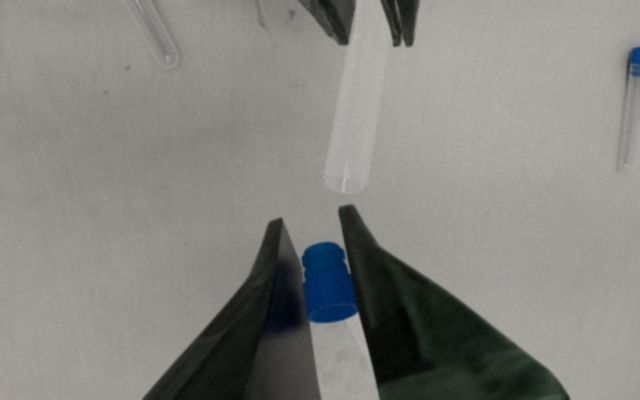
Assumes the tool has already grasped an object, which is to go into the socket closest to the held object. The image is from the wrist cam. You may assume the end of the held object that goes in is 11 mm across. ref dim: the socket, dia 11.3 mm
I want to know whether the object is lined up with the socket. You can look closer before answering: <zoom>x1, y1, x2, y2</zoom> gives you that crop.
<zoom>190, 100, 410, 320</zoom>
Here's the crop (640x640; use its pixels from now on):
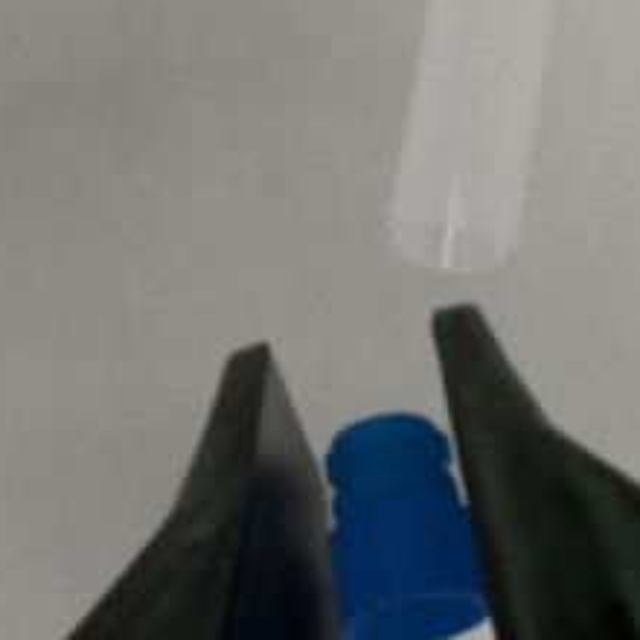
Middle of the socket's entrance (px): [450, 248]
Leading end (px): [383, 438]
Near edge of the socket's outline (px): [454, 225]
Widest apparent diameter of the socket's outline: 124 px
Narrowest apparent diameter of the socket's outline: 44 px
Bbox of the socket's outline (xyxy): [388, 223, 511, 271]
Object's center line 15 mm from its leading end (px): [413, 601]
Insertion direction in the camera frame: [0.17, -0.93, 0.32]
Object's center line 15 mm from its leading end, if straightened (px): [353, 610]
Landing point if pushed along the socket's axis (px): [419, 237]
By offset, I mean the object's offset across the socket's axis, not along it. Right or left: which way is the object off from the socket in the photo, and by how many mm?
Left, 3 mm
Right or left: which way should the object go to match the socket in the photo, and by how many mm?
Right, 3 mm
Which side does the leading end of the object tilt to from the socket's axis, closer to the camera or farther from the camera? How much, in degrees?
Farther, 13°
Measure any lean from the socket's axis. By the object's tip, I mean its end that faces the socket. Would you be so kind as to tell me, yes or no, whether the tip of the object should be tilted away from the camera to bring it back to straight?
No
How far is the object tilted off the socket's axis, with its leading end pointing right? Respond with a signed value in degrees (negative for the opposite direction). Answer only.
-19
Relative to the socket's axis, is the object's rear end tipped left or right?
Right
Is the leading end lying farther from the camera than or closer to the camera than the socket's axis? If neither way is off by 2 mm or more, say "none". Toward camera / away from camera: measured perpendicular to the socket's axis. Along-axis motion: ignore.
none
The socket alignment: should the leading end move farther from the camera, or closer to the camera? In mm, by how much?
Farther, 1 mm
